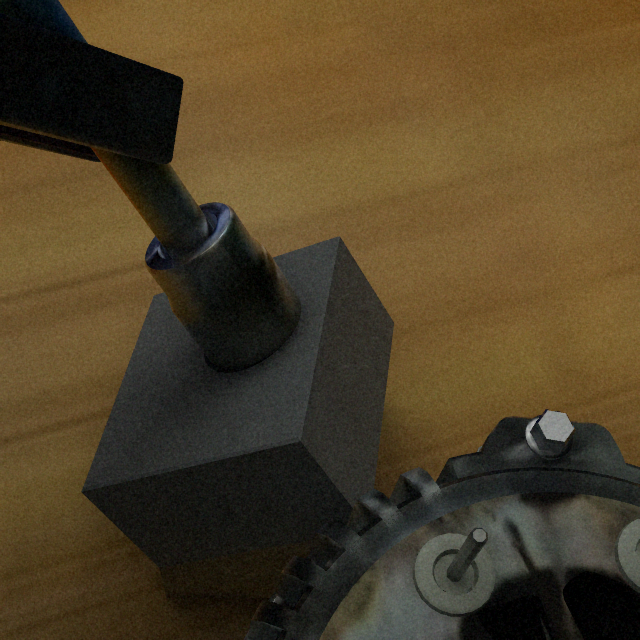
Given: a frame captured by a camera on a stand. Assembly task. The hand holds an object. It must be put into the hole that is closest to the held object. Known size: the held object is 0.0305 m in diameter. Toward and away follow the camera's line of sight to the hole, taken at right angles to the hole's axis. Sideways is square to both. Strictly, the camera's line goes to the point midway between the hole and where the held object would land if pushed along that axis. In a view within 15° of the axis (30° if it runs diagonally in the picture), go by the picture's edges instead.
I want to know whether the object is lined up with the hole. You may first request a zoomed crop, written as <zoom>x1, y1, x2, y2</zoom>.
<zoom>90, 110, 430, 450</zoom>
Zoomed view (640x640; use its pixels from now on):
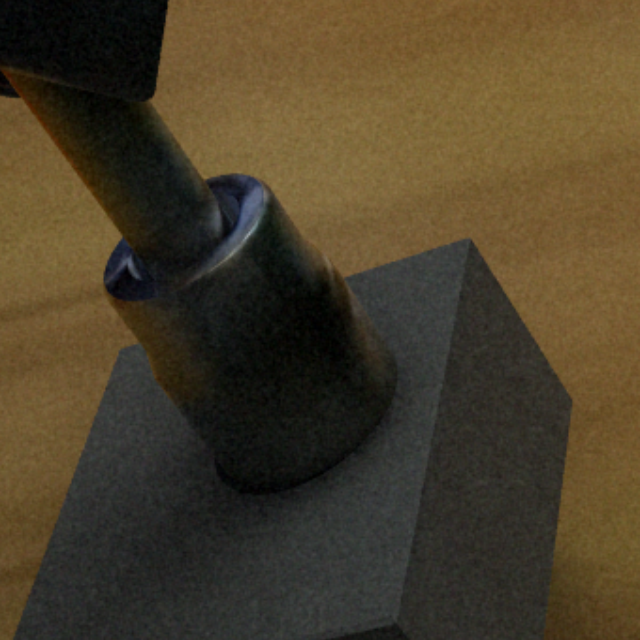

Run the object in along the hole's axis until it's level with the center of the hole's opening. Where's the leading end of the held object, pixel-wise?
(312, 415)

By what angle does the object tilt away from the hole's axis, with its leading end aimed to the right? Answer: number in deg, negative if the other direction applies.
-1

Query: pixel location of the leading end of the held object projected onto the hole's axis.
(301, 411)

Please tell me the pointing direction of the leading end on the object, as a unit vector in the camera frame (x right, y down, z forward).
[0.46, 0.69, 0.56]

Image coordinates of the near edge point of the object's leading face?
(344, 459)

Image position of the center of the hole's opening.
(303, 414)

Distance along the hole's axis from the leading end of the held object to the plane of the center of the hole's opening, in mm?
1 mm

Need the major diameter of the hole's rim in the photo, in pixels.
210 px

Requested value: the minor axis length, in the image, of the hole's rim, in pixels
115 px

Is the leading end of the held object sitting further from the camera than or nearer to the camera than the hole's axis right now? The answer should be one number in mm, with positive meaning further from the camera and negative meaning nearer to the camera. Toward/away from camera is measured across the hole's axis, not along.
-2

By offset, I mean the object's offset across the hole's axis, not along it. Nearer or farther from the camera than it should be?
nearer

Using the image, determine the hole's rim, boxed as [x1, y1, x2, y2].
[214, 339, 395, 493]

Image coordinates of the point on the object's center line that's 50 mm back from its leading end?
(128, 159)

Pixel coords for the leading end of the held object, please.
(310, 412)
